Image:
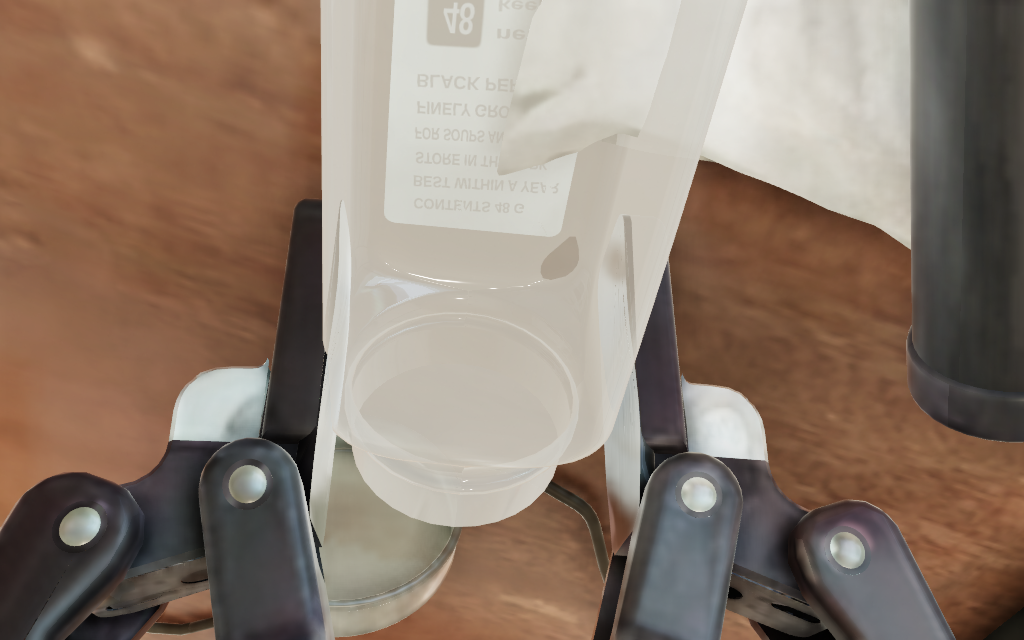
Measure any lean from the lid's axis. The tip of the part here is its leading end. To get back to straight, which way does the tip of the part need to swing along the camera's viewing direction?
Toward the camera

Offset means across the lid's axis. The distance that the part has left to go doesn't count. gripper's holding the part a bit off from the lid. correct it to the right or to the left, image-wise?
to the left

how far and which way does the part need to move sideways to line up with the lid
19.2 mm left

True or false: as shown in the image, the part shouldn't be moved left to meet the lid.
False

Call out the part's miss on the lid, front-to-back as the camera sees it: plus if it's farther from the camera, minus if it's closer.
+1.1 mm

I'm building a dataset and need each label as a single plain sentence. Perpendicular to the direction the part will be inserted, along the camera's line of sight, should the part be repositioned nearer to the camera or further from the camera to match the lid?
It should be repositioned nearer to the camera.

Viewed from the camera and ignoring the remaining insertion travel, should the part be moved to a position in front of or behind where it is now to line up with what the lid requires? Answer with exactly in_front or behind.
in_front
